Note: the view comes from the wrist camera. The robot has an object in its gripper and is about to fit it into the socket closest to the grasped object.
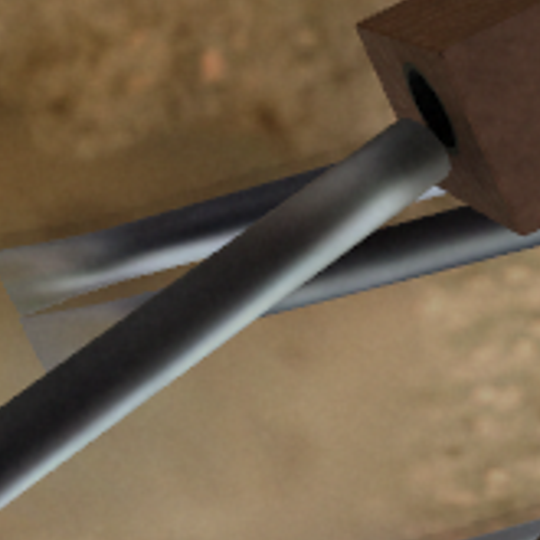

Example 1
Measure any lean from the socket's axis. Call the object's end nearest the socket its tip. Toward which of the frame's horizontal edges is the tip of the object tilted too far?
Toward the top edge

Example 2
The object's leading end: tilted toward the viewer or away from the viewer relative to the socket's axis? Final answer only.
away

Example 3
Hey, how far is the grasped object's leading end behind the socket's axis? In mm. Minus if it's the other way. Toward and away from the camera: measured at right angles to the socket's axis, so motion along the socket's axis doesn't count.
-0.4

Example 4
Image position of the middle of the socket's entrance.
(430, 108)

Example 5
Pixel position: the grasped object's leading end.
(420, 149)

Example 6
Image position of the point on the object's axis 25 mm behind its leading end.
(298, 238)

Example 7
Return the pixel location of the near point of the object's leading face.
(438, 138)

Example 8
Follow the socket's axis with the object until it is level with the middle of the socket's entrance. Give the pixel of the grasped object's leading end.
(446, 136)
